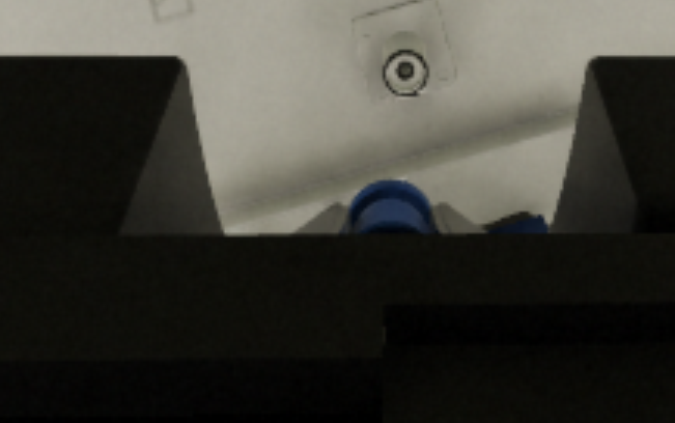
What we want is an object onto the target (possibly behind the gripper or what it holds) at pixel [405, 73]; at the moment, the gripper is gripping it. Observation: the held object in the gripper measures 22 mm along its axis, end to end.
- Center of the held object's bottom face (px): [390, 225]
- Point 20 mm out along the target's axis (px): [407, 108]
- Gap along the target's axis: 21.9 mm
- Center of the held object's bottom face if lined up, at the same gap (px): [408, 112]
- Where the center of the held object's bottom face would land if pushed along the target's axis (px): [389, 173]
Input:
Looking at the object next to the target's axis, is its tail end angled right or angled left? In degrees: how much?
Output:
Can't tell exactly from this view: probably between 4.0 degrees left and 28.0 degrees right. A closer look or another angle would help.
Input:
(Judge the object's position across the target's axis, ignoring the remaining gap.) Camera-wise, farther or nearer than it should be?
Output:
Farther
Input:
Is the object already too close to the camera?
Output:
No
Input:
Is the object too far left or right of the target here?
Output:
left
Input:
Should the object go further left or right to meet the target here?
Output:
right
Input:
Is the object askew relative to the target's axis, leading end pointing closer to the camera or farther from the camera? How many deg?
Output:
Can't tell exactly from this view: probably between 6.0 degrees closer and 26.0 degrees farther. A closer look or another angle would help.
